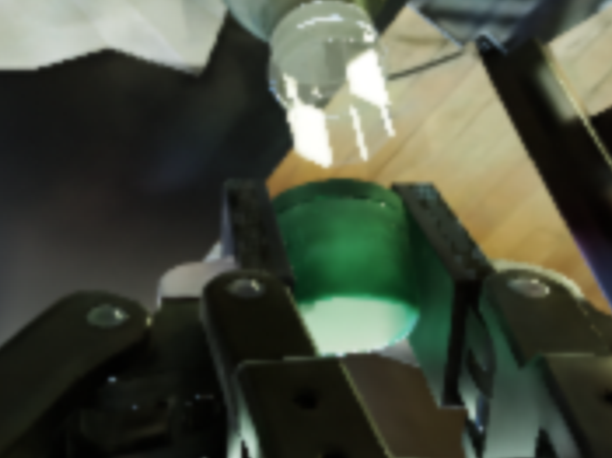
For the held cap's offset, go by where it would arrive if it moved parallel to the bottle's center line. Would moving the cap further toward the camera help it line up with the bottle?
No
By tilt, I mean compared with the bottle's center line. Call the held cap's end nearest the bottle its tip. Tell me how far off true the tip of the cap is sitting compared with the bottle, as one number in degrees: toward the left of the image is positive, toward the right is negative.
-3°
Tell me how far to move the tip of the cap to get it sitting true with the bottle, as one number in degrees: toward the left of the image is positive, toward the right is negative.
3°
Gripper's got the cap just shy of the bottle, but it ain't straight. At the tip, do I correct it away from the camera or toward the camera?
Away
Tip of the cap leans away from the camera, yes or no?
No
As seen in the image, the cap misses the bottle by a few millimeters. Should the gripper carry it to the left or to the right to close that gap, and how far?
To the right, 5.1 mm
